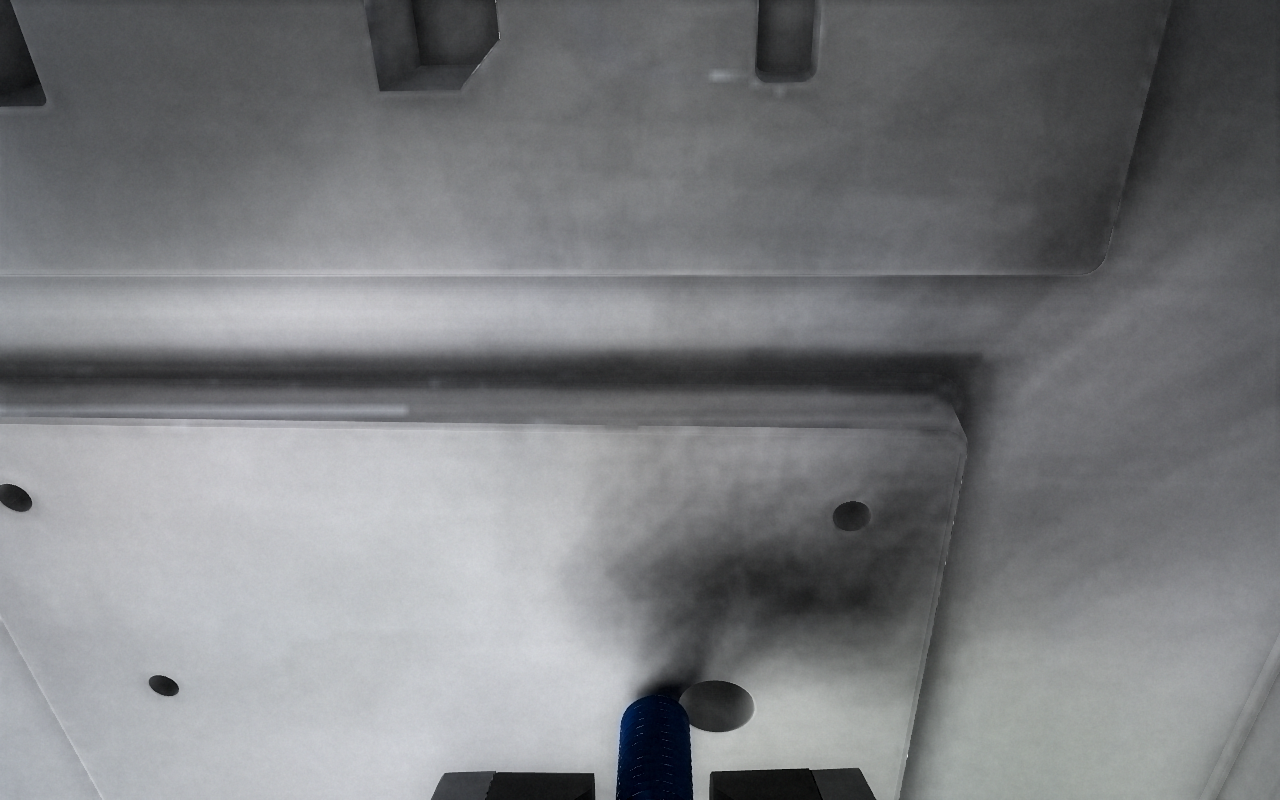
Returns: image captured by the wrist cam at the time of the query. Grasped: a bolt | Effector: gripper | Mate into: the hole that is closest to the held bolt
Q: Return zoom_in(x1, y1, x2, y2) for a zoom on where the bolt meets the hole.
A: zoom_in(490, 460, 830, 800)
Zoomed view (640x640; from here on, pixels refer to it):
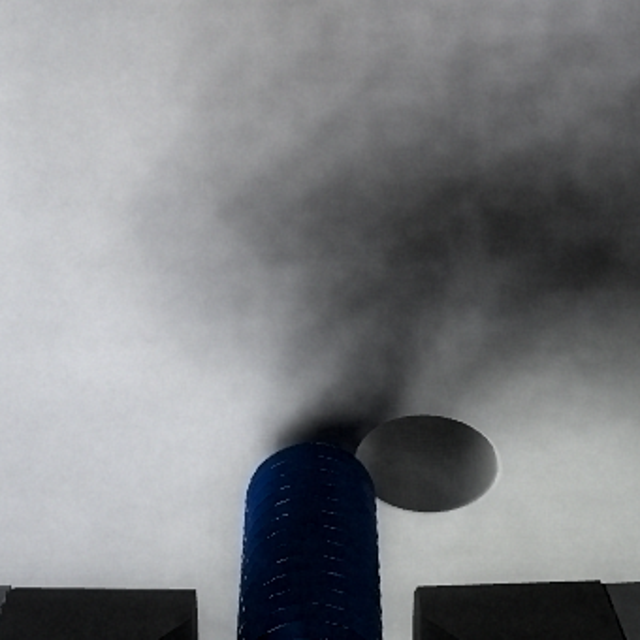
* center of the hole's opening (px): (426, 466)
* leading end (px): (310, 492)
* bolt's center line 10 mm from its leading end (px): (310, 603)
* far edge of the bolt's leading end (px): (310, 547)
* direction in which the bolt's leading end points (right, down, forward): [0.02, -0.28, 0.96]
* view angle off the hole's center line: 50.3 degrees
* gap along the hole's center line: 2 mm
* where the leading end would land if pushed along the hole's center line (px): (312, 466)

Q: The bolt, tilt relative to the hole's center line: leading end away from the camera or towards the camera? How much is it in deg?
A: away, 14.7 degrees

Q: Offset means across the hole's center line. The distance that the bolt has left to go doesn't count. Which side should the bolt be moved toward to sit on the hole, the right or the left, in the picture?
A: right

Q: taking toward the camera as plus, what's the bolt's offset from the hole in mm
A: -1 mm

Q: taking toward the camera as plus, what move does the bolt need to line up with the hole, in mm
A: +1 mm

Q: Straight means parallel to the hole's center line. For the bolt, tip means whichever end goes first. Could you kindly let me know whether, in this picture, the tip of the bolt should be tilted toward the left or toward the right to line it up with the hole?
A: The tip should be tilted toward the right.

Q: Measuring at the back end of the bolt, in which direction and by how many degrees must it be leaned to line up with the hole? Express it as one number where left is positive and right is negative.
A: +2.9°
